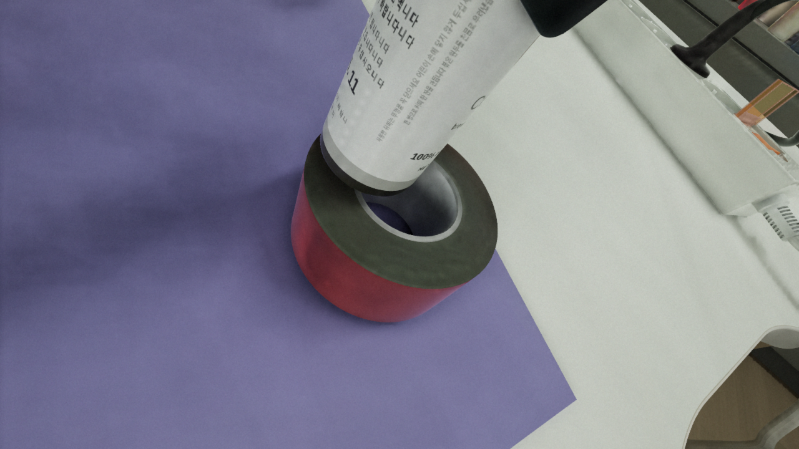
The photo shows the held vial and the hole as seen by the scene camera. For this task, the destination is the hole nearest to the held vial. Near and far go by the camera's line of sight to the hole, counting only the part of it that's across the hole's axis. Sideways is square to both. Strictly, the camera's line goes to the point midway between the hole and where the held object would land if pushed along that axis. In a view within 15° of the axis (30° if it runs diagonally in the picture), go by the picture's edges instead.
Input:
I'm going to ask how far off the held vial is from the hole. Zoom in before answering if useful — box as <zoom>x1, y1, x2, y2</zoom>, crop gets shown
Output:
<zoom>160, 0, 500, 340</zoom>
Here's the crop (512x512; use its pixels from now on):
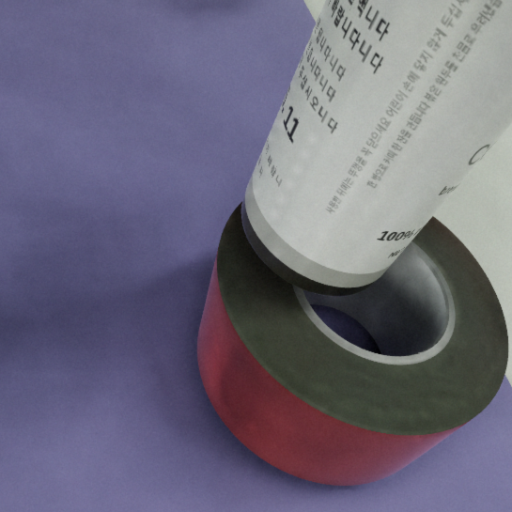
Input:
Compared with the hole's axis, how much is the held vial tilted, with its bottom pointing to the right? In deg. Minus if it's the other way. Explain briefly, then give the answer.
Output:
Bottom at [312, 238]
30 mm back along its center line: [420, 65]
If it were straight, that would be at [400, 55]
The difference has a component of 21.7 px to the right
At about 9.22 px/mm, that's 21.7 / 9.22 = 2.4 mm
Its back end leans asin(2.4 / 30) = 5° that way, so its bottom points to the left
=> -5
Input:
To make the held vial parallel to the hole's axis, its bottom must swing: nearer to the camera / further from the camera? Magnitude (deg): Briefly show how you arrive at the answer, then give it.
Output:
If it were straight, the held vial would be seen about 47° from end-on
It's seen about 49° from end-on
Its back end leans 49 - 47 = 2° further from the camera, so its bottom points nearer to the camera
=> Further, 2°
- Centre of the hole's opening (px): [377, 284]
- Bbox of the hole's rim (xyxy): [299, 223, 447, 355]
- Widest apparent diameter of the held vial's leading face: 155 px
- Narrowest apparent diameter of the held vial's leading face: 101 px
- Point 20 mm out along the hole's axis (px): [440, 196]
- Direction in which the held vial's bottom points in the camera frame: [-0.47, 0.49, 0.73]
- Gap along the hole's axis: 3.1 mm
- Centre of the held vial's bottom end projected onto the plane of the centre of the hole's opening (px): [306, 250]
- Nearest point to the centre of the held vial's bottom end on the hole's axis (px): [385, 273]
